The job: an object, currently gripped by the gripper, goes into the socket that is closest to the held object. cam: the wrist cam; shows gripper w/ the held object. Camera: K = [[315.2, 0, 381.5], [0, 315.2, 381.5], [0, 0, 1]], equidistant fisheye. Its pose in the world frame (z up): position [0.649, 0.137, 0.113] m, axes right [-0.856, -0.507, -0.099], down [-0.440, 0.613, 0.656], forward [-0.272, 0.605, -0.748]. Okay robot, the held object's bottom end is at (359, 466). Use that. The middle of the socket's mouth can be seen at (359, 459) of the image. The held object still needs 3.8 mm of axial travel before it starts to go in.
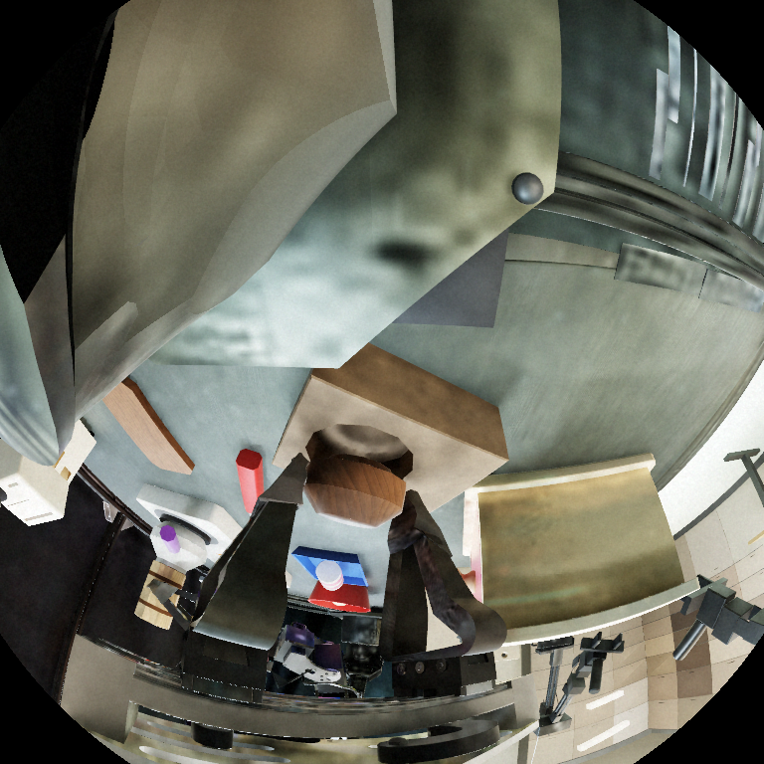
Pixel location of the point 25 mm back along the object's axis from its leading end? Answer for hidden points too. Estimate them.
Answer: (346, 521)

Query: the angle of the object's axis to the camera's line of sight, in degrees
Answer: 73°

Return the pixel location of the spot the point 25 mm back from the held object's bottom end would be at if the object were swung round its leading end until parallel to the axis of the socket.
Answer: (351, 517)

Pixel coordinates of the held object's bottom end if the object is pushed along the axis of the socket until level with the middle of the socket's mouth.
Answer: (361, 459)

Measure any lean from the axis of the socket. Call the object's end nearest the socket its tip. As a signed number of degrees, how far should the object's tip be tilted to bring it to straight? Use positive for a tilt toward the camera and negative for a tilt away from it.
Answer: -15°

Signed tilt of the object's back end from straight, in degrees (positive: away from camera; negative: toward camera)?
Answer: +15°

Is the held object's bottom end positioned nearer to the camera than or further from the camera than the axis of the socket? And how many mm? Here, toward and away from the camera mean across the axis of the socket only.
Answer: 0 mm

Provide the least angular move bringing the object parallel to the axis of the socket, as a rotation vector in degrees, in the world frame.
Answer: [16, 2, 0]

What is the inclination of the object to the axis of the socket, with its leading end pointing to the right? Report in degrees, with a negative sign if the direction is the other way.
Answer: 4

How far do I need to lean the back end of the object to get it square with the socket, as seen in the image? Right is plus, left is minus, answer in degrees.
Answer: 4°

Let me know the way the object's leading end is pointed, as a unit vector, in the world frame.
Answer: [0.04, -0.27, -0.96]

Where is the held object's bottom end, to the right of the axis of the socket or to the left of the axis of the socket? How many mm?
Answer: right, 1 mm
